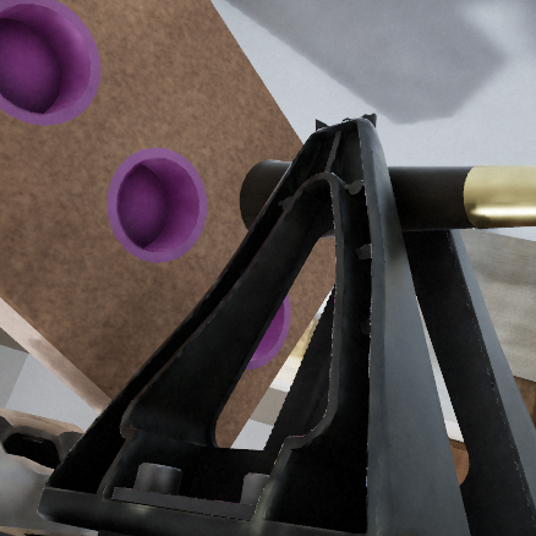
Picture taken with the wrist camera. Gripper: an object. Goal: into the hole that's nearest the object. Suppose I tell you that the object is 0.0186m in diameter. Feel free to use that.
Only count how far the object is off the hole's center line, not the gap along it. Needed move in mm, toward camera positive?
4.5 mm
